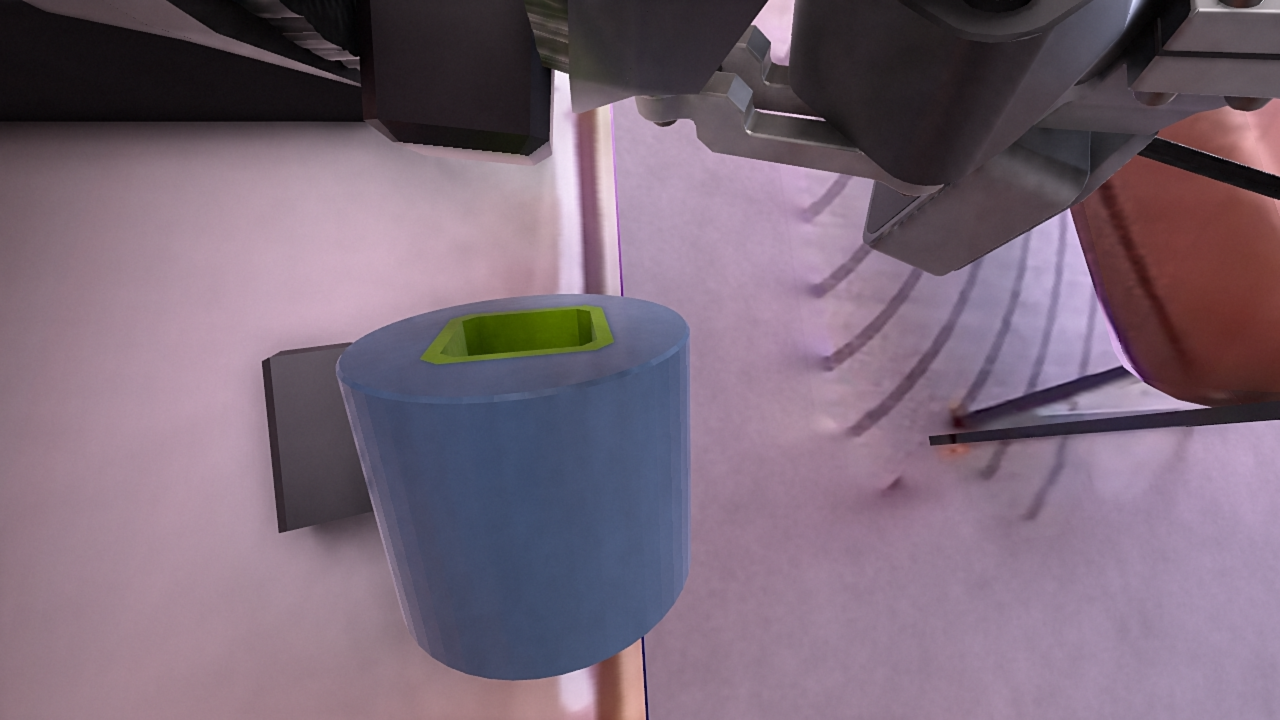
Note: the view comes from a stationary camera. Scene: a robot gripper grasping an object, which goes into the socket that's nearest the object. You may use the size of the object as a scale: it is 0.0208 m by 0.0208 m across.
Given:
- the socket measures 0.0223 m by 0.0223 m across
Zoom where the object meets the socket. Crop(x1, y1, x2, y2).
crop(150, 0, 730, 580)
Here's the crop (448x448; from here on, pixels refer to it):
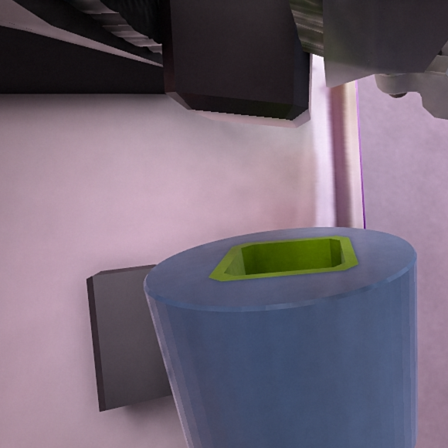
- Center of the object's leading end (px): (248, 120)
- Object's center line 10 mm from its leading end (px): (247, 55)
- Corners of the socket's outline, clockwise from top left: (242, 245), (339, 237), (346, 266), (220, 277)
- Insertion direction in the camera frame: [0.04, 0.94, 0.34]
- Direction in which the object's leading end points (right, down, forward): [-0.08, 0.96, 0.28]
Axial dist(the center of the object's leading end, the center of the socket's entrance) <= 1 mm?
No
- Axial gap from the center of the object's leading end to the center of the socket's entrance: 25.8 mm
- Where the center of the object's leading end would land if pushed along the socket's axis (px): (269, 261)
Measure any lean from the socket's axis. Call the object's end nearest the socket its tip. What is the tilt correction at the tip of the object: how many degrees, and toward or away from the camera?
2° away from the camera
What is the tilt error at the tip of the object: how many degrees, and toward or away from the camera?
2° toward the camera
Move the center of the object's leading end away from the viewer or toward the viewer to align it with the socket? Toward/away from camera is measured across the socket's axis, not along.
Away
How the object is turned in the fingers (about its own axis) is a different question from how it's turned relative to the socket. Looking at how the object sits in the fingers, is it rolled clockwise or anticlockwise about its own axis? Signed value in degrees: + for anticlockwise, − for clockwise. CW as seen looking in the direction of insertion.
1
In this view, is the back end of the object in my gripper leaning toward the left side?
No
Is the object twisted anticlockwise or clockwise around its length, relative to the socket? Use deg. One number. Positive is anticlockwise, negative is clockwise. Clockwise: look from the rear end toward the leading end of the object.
-1
